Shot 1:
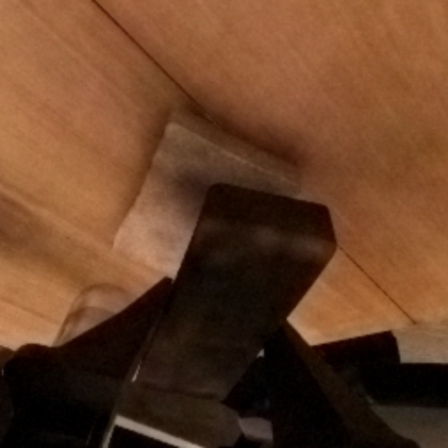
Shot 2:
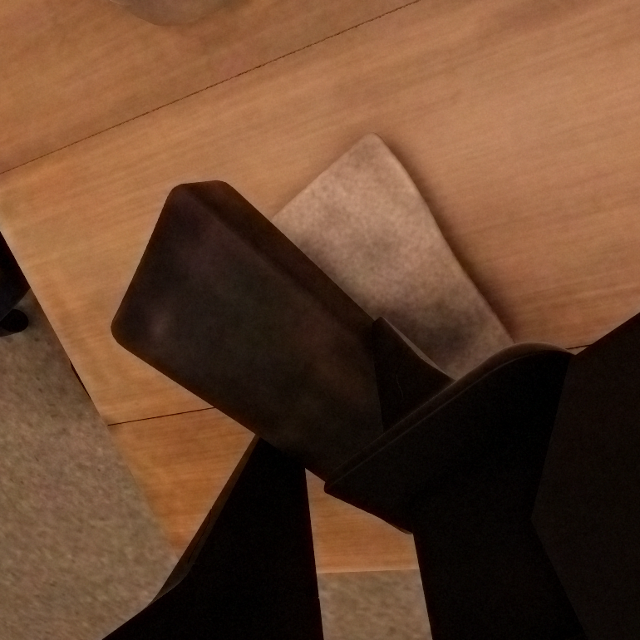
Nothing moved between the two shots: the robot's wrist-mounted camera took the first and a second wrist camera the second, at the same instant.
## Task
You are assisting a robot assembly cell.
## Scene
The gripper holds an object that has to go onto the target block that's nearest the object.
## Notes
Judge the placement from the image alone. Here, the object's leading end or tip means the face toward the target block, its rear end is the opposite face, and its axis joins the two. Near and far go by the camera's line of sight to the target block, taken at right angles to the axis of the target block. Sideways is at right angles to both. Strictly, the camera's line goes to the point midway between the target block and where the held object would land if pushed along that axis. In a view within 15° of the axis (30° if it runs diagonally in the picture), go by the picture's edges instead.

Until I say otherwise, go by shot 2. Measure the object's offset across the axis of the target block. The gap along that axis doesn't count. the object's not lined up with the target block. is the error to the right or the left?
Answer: to the left
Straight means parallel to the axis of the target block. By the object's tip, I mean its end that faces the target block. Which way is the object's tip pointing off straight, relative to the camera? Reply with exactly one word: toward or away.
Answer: toward
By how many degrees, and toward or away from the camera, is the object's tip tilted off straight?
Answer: 3 degrees, toward the camera.
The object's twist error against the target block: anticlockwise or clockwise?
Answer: The twist error is anticlockwise.
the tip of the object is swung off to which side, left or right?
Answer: left
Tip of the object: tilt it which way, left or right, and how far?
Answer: 11° to the right
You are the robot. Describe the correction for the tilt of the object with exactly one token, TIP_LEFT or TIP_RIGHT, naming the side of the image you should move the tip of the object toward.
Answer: TIP_RIGHT
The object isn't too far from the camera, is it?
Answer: Yes, it is.
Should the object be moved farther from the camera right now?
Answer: No
